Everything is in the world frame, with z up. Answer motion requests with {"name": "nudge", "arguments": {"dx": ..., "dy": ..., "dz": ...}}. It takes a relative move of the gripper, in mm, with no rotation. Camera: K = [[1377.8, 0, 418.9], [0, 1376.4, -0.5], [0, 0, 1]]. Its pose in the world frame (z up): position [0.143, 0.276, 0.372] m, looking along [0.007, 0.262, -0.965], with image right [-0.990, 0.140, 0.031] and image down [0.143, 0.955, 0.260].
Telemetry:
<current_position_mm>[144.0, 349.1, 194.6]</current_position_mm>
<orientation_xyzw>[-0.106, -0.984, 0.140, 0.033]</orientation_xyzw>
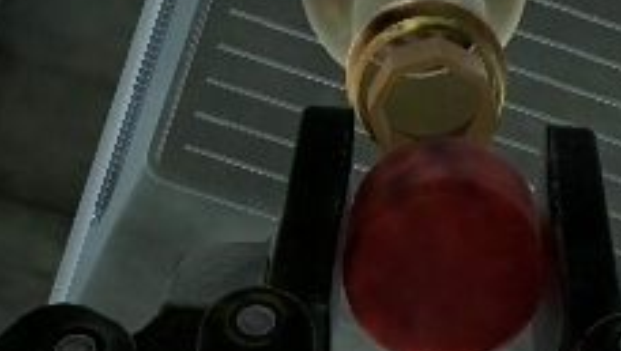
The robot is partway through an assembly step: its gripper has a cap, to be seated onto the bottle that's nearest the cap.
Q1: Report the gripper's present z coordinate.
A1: 194.6
